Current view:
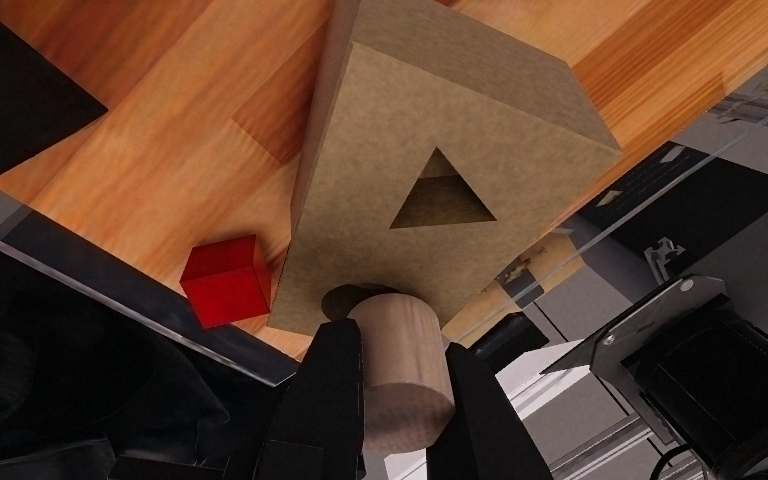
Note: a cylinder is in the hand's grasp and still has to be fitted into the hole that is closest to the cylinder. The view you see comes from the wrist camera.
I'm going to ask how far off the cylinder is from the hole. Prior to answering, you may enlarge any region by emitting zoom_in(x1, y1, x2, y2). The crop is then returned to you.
zoom_in(300, 230, 550, 480)
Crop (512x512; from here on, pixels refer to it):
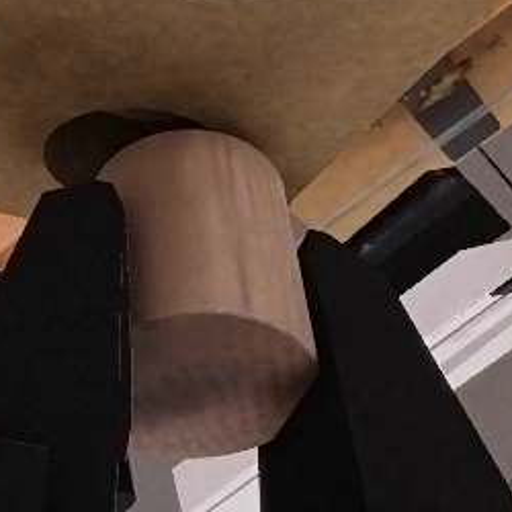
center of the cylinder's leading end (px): (187, 202)
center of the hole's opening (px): (138, 163)
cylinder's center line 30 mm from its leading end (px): (197, 392)
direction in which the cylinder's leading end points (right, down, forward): [-0.02, -0.53, 0.85]
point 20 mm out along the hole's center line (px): (127, 290)
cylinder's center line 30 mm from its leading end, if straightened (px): (179, 423)
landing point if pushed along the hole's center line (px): (189, 164)
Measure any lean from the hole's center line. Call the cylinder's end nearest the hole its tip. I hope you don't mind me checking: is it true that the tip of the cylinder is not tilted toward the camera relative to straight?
Yes
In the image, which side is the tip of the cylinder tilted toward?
Left
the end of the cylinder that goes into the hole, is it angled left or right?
left
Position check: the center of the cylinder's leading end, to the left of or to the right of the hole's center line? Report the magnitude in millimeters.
right, 7.8 mm
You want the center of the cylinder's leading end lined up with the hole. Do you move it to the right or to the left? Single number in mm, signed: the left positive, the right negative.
7.8
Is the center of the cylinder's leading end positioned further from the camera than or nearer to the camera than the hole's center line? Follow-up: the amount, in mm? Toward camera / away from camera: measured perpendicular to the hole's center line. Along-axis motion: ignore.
nearer, 0.6 mm
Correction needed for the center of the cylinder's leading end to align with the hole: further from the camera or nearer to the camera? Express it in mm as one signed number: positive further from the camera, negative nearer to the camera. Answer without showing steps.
0.6
